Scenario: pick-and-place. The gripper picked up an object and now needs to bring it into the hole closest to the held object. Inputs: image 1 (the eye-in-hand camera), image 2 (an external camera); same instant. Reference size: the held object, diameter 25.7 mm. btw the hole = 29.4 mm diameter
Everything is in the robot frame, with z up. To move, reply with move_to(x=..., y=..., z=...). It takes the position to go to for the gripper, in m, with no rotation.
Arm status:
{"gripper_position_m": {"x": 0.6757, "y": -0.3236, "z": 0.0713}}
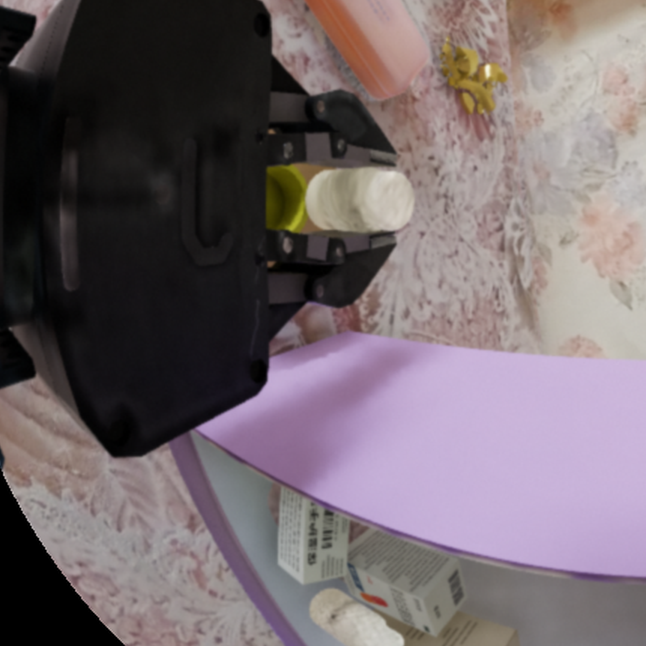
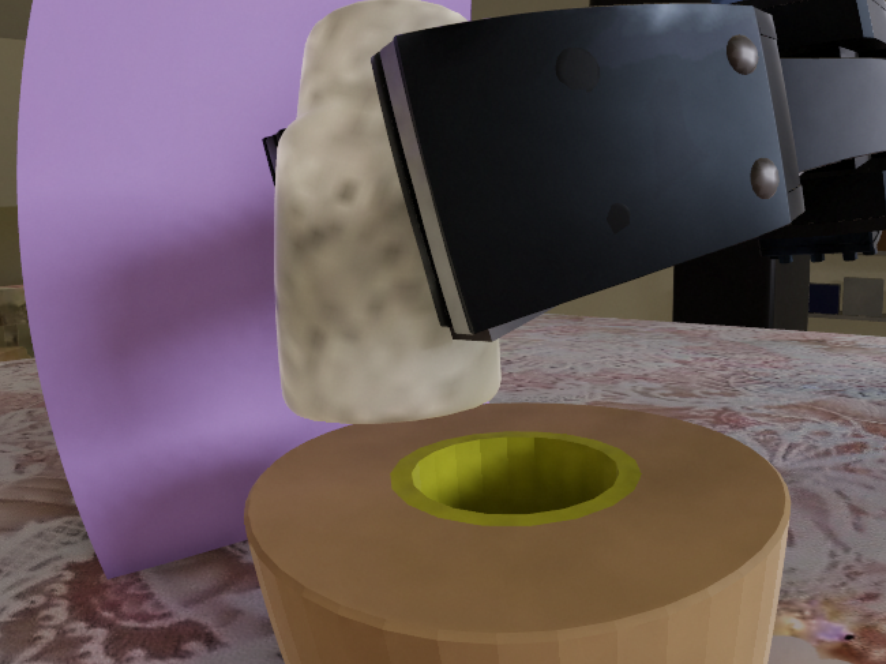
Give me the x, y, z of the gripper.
{"x": 0.6757, "y": -0.3236, "z": 0.0713}
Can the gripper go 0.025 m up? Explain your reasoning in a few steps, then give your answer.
Now at {"x": 0.6757, "y": -0.3236, "z": 0.0713}
Move by {"x": 0.0000, "y": 0.0000, "z": 0.0250}
x: 0.6757 + 0.0000 = 0.6757
y: -0.3236 + 0.0000 = -0.3236
z: 0.0713 + 0.0250 = 0.0963
Final answer: move_to(x=0.6757, y=-0.3236, z=0.0963)
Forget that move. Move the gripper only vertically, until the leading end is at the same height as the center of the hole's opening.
move_to(x=0.6757, y=-0.3236, z=0.0581)
